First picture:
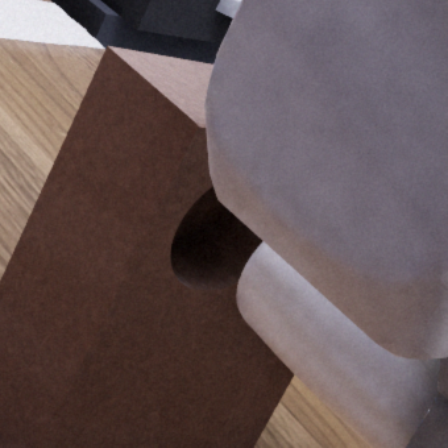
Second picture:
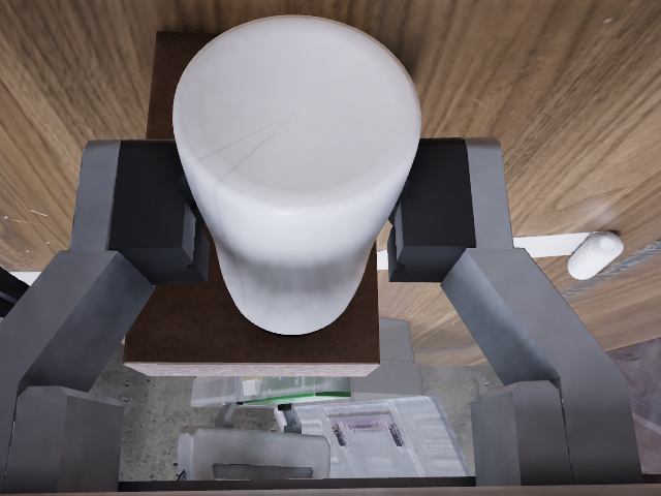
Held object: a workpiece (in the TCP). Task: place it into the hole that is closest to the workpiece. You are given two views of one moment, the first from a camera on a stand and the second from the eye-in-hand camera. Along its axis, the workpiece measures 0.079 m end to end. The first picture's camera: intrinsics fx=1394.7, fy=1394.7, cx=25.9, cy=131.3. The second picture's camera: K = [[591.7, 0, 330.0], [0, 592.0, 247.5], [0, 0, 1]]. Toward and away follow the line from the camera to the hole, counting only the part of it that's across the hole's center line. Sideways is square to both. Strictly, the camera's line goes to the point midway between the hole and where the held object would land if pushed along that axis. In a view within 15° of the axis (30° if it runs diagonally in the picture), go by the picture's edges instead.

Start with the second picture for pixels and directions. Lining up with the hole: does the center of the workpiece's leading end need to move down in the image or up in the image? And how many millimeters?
3.4 mm up
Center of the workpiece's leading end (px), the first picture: (297, 266)
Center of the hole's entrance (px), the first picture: (235, 230)
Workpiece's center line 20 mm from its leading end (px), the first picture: (366, 330)
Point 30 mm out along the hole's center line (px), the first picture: (331, 319)
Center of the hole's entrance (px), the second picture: (291, 283)
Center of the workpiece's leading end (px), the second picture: (292, 278)
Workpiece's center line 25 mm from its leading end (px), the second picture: (293, 246)
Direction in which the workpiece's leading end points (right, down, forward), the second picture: [-0.07, 0.32, 0.95]
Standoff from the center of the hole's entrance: 17.7 mm
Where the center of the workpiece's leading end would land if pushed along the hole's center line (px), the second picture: (291, 295)
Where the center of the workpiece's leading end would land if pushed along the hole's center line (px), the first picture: (242, 216)
